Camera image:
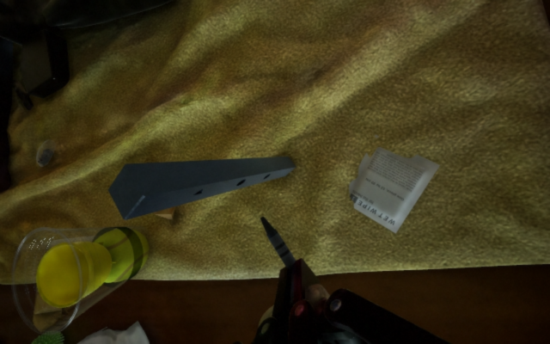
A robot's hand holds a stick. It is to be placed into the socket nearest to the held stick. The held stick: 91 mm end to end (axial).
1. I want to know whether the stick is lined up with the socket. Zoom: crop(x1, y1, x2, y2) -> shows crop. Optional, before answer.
crop(190, 150, 310, 270)
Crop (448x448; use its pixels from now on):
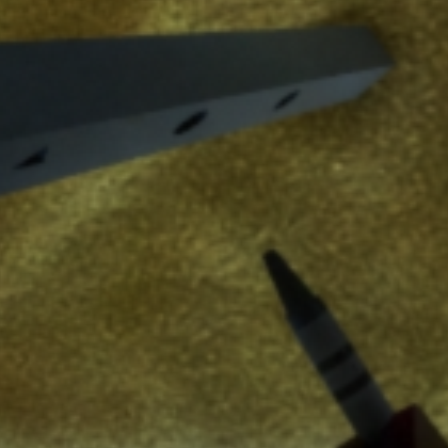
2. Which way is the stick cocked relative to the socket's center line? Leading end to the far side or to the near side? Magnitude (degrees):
3° to the near side
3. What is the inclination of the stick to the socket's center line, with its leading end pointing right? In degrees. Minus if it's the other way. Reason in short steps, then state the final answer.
Leading end at [266, 250]
30 mm back along its center line: [356, 392]
If it were straight, that would be at [362, 390]
The difference has a component of 6.6 px left
At about 5.7 px/mm, that's 6.6 / 5.7 = 1.2 mm
Its tail end leans asin(1.2 / 30) = 2° that way, so its leading end points right
Final answer: 2
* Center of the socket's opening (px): [191, 122]
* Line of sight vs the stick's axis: 90°
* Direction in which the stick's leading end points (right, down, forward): [-0.55, -0.82, 0.15]
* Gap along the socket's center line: 27.8 mm
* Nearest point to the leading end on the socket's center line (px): [274, 243]
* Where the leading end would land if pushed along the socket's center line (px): [183, 129]
